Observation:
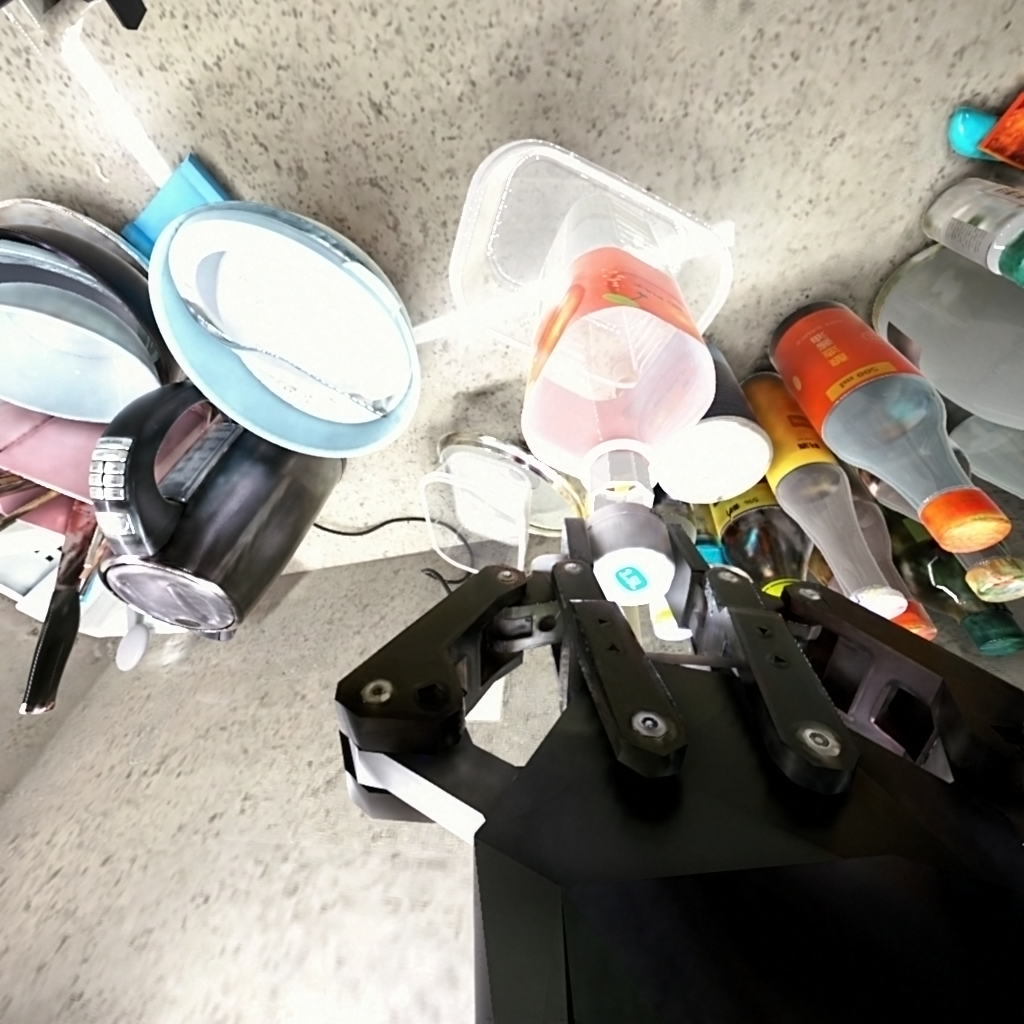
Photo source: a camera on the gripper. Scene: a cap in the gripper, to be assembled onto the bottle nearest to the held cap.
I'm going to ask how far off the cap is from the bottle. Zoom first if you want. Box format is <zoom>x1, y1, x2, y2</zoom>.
<zoom>560, 430, 710, 580</zoom>
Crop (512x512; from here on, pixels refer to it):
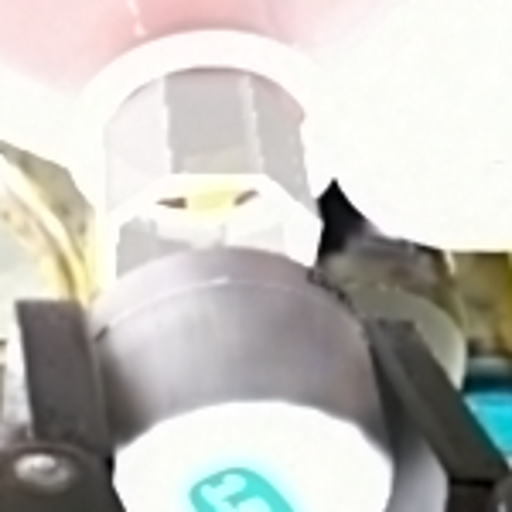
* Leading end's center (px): (215, 355)
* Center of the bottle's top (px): (206, 253)
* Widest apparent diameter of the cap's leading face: 295 px
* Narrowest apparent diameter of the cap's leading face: 207 px
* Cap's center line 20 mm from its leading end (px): (240, 492)
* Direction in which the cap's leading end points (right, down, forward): [0.07, -0.65, 0.76]
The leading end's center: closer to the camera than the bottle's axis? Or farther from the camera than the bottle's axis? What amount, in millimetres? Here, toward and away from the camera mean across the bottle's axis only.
Farther, 1.8 mm
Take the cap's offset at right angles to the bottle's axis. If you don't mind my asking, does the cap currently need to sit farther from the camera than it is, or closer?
closer
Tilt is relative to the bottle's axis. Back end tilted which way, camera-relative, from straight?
Toward the camera.
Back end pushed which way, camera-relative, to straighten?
Away from the camera.
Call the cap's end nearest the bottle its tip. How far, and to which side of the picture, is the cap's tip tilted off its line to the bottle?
3° to the left
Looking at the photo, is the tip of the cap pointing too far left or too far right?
It's pointing too far left.
